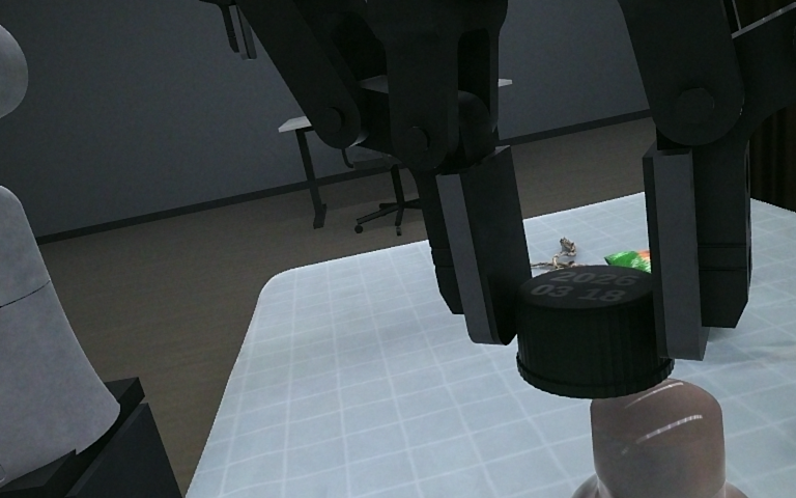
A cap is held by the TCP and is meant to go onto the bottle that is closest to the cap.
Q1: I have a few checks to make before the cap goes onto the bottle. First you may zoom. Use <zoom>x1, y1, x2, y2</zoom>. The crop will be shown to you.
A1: <zoom>346, 48, 796, 498</zoom>
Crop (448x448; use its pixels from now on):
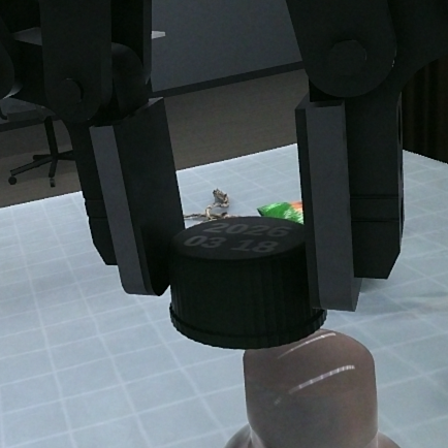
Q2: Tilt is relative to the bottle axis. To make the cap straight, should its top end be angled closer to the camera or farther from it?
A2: It should be angled closer to the camera.
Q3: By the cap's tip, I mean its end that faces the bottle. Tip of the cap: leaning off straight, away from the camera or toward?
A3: Toward
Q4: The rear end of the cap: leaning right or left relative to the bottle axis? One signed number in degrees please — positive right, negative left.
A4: 1
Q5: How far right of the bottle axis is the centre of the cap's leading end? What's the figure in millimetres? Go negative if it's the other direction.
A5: -11
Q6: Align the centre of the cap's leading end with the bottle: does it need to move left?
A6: No
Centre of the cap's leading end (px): (245, 313)
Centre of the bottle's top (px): (305, 358)
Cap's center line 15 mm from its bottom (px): (239, 244)
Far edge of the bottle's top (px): (300, 326)
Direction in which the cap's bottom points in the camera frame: [0.17, 0.96, 0.24]
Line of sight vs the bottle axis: 56°
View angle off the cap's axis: 64°
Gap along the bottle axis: 11 mm
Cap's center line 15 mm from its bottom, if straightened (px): (238, 246)
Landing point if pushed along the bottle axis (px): (251, 359)
